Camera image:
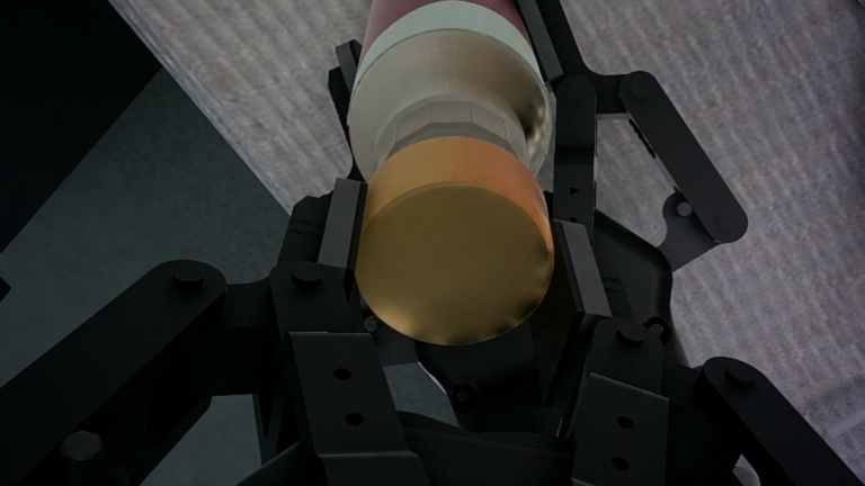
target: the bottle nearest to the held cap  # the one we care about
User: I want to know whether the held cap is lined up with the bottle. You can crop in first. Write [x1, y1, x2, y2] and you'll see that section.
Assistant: [310, 60, 600, 350]
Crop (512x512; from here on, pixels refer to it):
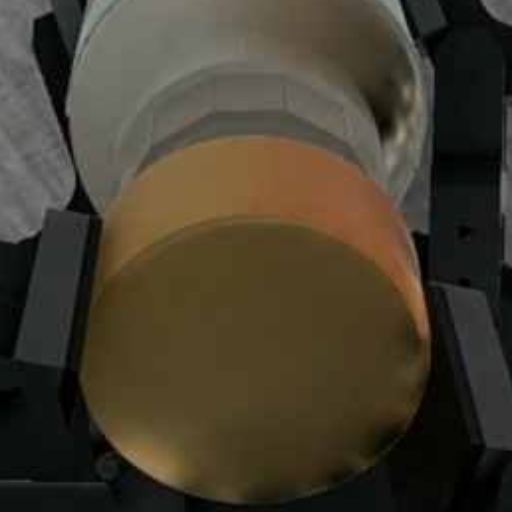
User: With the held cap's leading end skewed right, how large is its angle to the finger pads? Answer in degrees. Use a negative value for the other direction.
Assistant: 0
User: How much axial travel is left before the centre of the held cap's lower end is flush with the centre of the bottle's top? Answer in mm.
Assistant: 13.0 mm
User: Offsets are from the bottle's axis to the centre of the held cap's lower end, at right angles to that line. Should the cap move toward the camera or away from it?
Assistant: toward
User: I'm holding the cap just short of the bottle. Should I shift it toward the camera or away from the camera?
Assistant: I should shift it toward the camera.
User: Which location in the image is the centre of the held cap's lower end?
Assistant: (251, 285)
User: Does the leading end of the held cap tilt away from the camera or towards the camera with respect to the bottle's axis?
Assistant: Towards
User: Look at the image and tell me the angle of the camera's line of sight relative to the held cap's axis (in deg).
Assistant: 30°
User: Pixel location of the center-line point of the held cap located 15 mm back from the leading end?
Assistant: (253, 352)
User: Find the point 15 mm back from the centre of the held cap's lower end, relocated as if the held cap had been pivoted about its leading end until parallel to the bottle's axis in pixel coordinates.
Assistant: (252, 344)
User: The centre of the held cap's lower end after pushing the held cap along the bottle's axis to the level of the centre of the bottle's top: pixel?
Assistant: (250, 240)
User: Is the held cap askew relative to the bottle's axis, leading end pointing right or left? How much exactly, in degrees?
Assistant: 0°
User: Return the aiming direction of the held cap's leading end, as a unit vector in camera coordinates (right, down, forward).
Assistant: [0.00, -0.53, 0.85]
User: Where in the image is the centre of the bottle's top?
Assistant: (250, 235)
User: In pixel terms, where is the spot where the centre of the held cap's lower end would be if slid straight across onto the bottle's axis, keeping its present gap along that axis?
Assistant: (252, 280)
